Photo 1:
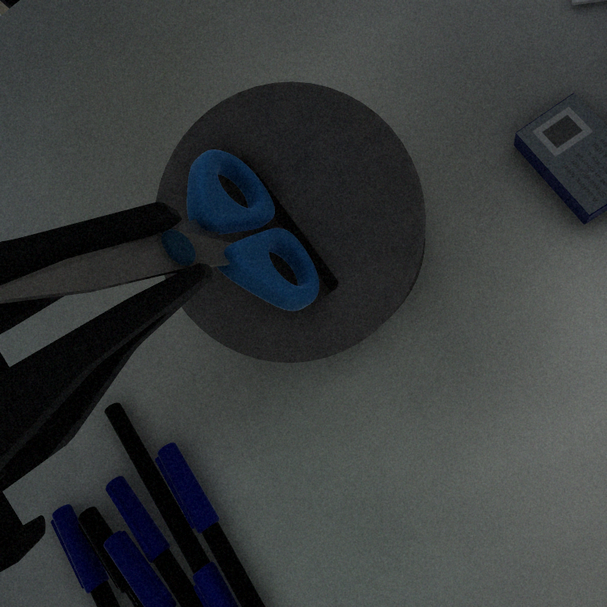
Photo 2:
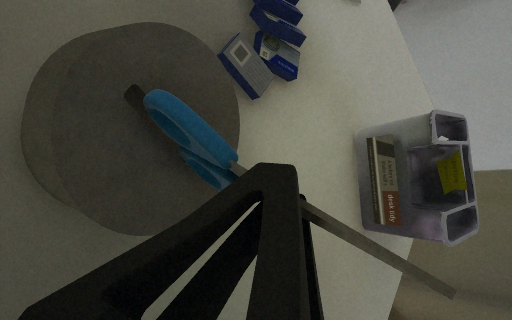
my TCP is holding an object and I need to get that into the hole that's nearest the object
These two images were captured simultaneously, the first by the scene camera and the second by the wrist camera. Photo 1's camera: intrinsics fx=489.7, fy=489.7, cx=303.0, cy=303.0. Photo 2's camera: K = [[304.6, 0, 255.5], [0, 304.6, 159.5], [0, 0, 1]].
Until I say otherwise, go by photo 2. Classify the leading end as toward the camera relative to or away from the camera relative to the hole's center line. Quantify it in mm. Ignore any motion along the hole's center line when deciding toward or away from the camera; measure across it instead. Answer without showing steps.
Toward, 0.4 mm
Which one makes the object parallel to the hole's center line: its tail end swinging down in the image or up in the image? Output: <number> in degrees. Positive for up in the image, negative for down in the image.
10
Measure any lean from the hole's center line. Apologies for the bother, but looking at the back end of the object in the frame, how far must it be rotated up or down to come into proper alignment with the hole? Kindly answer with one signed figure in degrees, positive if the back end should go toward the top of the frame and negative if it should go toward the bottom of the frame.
+10°
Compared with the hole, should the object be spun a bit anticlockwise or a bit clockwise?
anticlockwise
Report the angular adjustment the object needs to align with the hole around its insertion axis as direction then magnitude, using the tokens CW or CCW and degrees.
CCW 4
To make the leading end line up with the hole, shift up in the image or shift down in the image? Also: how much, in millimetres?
Down, 0.2 mm
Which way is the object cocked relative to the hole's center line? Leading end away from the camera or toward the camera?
Away
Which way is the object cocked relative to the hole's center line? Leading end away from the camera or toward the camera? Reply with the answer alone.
Away
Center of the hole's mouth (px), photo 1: (282, 226)
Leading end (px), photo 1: (280, 225)
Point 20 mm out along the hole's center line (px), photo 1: (270, 223)
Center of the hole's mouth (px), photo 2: (170, 134)
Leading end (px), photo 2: (173, 135)
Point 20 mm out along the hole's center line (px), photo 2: (195, 139)
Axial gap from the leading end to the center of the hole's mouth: 3.1 mm
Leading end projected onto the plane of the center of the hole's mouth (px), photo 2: (169, 134)
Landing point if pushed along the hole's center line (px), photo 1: (282, 225)
